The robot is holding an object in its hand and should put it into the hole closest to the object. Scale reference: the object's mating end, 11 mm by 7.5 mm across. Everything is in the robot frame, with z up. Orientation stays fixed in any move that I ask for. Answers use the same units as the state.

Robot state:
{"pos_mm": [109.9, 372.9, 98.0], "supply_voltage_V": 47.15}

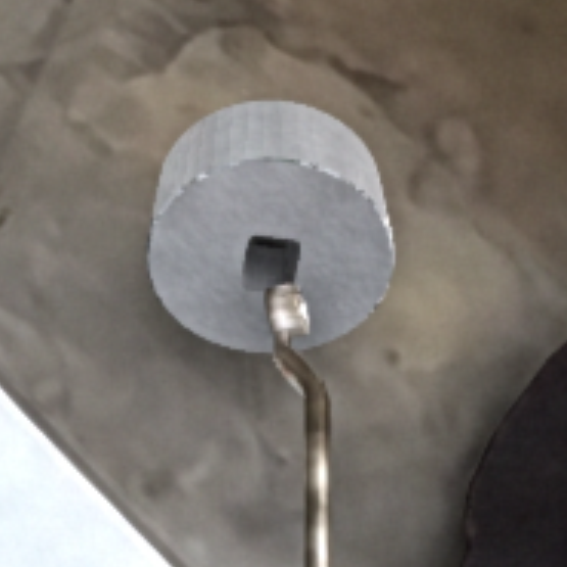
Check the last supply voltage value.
47.15 V
